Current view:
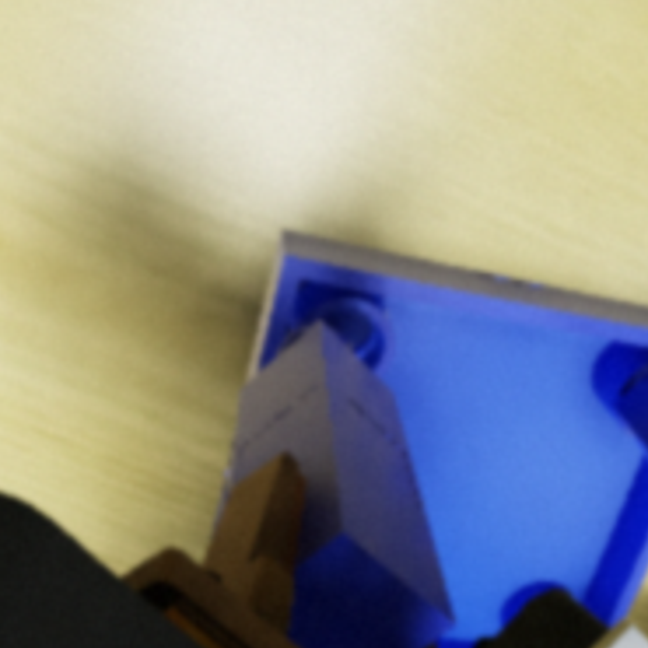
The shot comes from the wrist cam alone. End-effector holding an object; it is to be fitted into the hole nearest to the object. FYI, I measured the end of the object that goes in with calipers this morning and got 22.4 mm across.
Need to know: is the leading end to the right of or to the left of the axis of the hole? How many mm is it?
left, 9.7 mm
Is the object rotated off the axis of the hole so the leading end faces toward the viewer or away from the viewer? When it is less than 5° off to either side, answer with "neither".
neither
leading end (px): (314, 355)
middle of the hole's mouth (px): (345, 346)
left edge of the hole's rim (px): (305, 354)
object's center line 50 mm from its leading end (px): (320, 434)
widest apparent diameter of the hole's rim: 80 px
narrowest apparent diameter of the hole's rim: 72 px
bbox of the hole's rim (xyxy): [305, 308, 385, 382]
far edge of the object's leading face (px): (321, 386)
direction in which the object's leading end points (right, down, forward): [-0.09, -0.23, 0.97]
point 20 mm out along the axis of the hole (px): (352, 372)
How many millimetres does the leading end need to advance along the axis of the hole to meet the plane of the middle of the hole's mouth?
Unclear from this far: probably 0 to 27 mm. A closer look would help.
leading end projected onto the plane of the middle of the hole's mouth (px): (312, 344)
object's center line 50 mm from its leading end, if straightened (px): (327, 434)
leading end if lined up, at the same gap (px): (348, 356)
